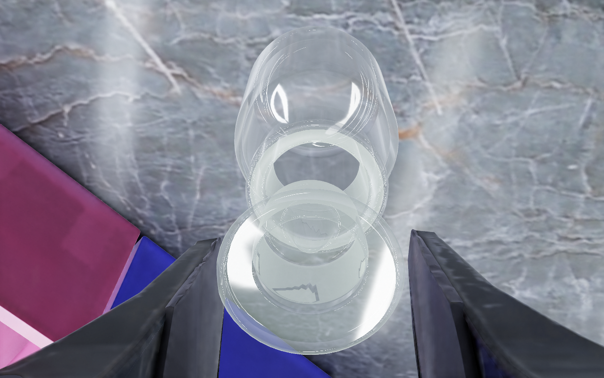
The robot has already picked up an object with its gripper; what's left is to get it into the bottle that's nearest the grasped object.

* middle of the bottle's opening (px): (317, 192)
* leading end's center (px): (310, 224)
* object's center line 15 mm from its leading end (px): (310, 257)
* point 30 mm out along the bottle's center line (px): (317, 255)
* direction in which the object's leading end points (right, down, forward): [0.01, -0.43, 0.91]
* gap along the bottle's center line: 8.3 mm
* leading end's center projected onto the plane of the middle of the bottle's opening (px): (310, 208)
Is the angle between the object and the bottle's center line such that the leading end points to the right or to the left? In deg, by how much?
0 degrees
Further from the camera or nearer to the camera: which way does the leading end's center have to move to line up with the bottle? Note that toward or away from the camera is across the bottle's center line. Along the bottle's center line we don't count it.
nearer
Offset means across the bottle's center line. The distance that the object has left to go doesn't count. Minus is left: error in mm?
-1.6 mm
